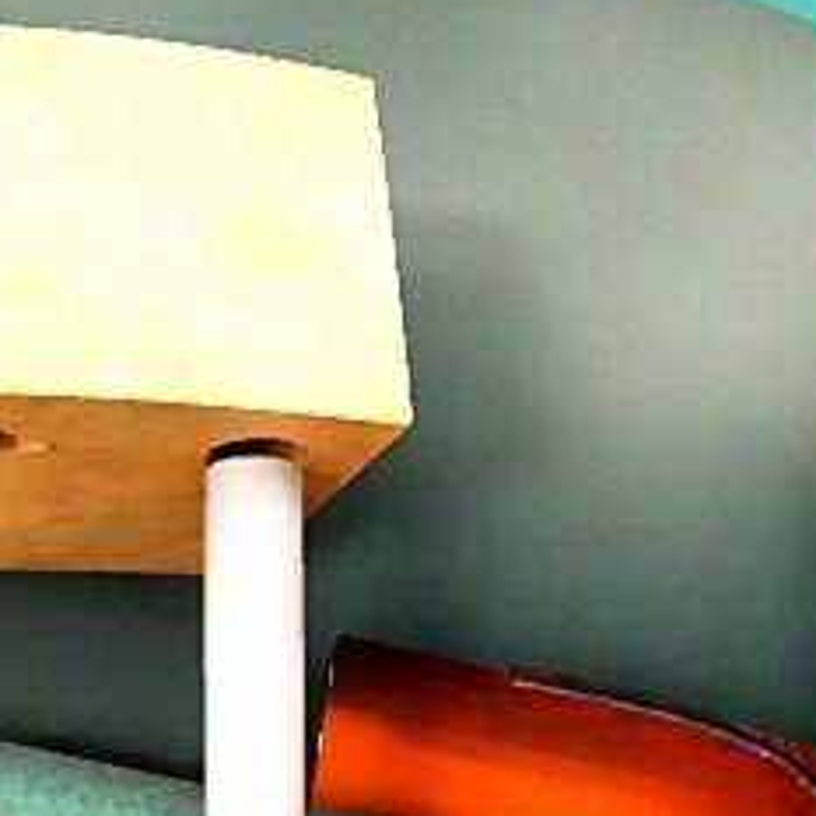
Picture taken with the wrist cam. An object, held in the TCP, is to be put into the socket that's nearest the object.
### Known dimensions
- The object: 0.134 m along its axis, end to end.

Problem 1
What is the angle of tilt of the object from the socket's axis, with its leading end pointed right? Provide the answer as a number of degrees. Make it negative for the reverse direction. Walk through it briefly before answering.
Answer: Leading end at [253, 466]
30 mm back along its center line: [254, 755]
If it were straight, that would be at [264, 754]
The difference has a component of 10.3 px left
At about 9.97 px/mm, that's 10.3 / 9.97 = 1.0 mm
Its rear end leans asin(1.0 / 30) = 2° that way, so its leading end points right
Answer: 2
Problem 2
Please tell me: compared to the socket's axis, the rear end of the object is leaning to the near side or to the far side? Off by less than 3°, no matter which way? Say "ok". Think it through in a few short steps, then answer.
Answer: If it were straight, the object would be seen about 68° from end-on
It's seen about 76° from end-on
Its rear end leans 76 - 68 = 8° to the far side, so its leading end points to the near side
Answer: far side
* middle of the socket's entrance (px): [257, 459]
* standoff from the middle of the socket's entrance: 1.0 mm
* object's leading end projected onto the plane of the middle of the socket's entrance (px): [253, 457]
